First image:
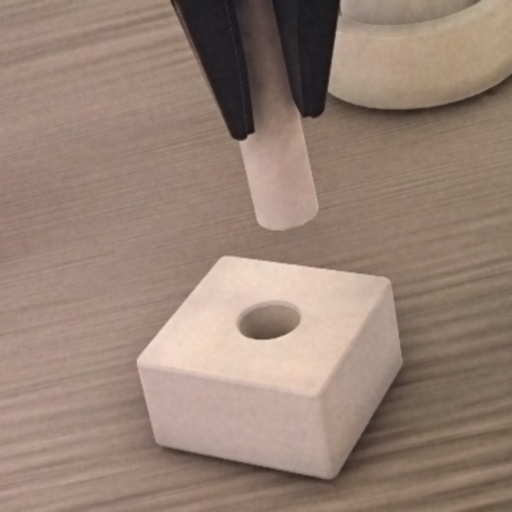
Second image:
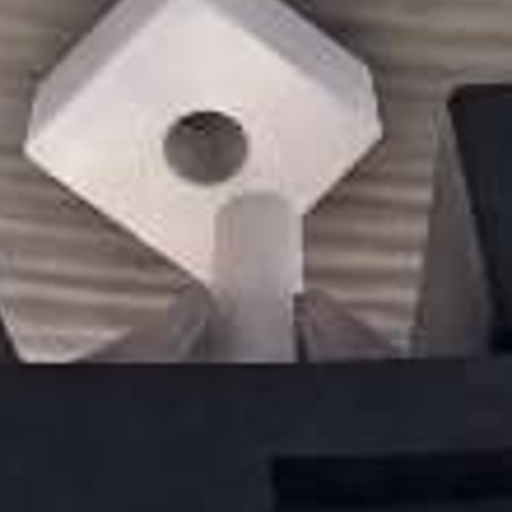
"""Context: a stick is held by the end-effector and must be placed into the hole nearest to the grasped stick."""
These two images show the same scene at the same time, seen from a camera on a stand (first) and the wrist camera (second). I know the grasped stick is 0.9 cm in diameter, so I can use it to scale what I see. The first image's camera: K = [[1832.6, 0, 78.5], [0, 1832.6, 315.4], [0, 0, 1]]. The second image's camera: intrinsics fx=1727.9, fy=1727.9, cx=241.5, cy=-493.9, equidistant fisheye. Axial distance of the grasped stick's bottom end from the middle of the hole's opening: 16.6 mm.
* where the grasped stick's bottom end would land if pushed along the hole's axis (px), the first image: (304, 309)
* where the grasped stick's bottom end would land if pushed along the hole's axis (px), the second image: (256, 151)
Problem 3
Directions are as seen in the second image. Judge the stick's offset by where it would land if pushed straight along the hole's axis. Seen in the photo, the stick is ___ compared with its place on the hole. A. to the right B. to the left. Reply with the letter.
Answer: A
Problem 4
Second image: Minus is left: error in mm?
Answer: 5.5 mm
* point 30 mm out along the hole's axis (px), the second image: (201, 294)
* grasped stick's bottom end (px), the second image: (257, 227)
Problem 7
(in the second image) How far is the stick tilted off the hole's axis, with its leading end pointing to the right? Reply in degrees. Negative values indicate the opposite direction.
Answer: 1
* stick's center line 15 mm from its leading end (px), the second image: (256, 291)
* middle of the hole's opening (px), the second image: (206, 149)
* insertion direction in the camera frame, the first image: [0.21, 0.80, 0.56]
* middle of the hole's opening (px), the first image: (268, 318)
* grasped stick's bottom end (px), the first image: (288, 216)
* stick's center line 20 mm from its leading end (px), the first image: (260, 89)
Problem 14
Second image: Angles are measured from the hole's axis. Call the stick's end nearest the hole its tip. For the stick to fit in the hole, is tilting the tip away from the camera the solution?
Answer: No
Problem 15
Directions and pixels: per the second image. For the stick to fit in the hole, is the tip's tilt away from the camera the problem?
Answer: Yes
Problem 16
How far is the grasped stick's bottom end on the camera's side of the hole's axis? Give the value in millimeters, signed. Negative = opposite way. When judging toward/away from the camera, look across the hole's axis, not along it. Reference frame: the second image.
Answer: -0.2
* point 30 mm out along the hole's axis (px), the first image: (235, 146)
